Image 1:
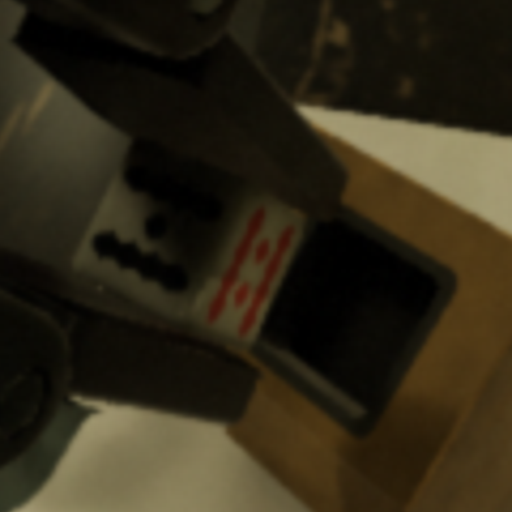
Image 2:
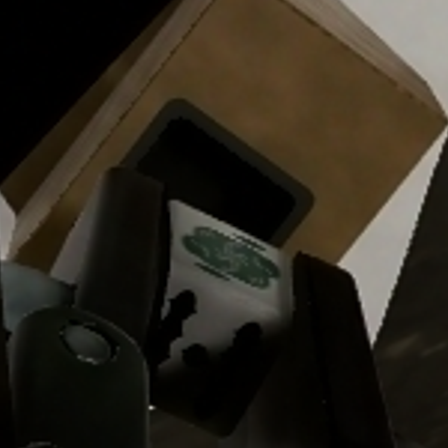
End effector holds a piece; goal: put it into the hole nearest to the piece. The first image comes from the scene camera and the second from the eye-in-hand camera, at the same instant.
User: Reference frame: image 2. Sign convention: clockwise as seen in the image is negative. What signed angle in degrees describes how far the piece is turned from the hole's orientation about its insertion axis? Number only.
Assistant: 9.2
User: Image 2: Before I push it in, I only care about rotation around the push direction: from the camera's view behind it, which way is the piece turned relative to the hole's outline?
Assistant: Counterclockwise
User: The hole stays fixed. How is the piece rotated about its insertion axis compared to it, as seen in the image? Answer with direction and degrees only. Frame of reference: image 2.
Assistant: counterclockwise 9.2 degrees
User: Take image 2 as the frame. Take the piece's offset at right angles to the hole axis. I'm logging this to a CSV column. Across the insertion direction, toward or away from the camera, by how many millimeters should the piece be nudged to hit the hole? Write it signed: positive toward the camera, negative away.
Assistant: -1.6
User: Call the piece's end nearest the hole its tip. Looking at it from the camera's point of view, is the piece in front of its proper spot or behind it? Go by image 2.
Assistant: front
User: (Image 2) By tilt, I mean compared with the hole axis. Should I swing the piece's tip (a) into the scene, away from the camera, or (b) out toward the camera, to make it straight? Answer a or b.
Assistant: a
